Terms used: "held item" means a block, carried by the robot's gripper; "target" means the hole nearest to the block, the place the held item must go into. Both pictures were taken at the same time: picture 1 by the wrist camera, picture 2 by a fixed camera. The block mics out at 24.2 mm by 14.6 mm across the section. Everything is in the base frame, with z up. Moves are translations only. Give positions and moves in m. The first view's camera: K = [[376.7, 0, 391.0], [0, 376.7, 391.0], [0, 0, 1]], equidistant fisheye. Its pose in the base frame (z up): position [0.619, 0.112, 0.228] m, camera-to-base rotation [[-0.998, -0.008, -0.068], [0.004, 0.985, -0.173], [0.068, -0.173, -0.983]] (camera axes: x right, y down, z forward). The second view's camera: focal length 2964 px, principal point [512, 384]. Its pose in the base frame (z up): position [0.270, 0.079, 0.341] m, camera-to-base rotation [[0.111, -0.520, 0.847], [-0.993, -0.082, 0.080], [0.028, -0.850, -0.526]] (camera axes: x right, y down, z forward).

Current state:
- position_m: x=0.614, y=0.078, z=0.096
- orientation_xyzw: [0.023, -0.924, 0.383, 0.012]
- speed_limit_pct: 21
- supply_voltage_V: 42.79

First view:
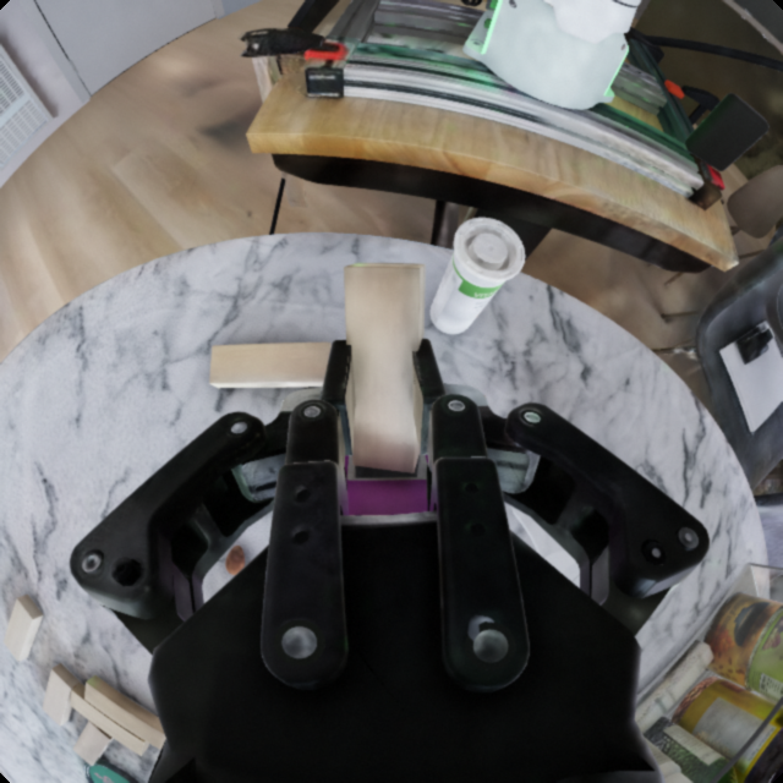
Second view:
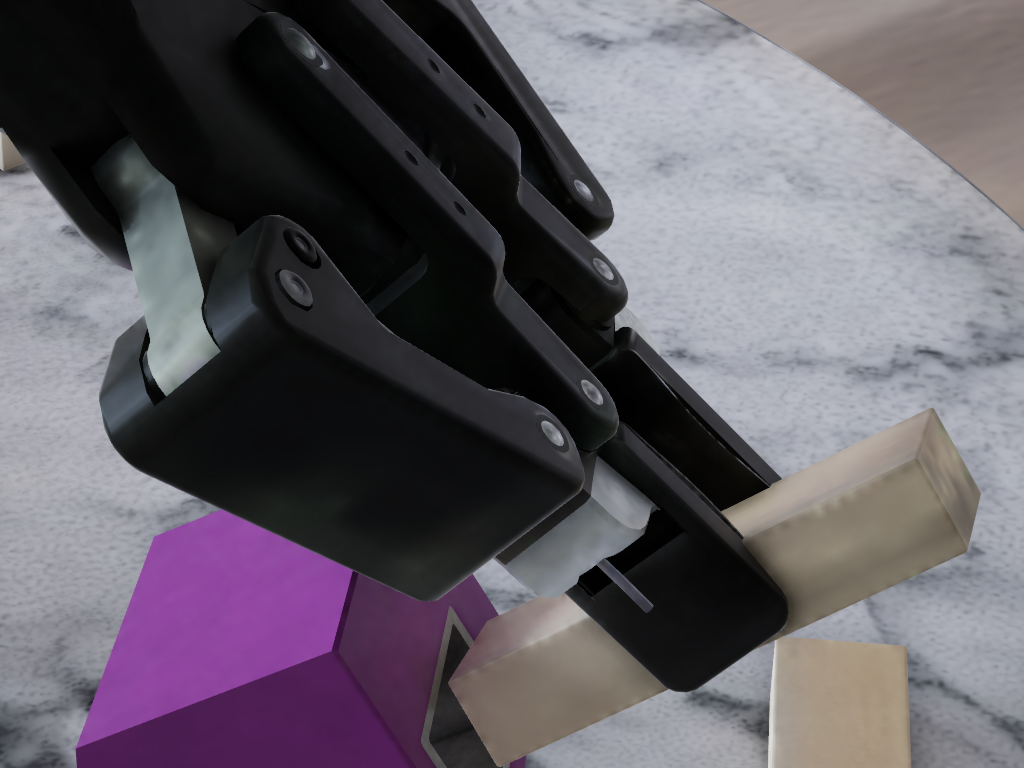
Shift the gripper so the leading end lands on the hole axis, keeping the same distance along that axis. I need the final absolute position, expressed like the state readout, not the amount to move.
x=0.613, y=0.076, z=0.093
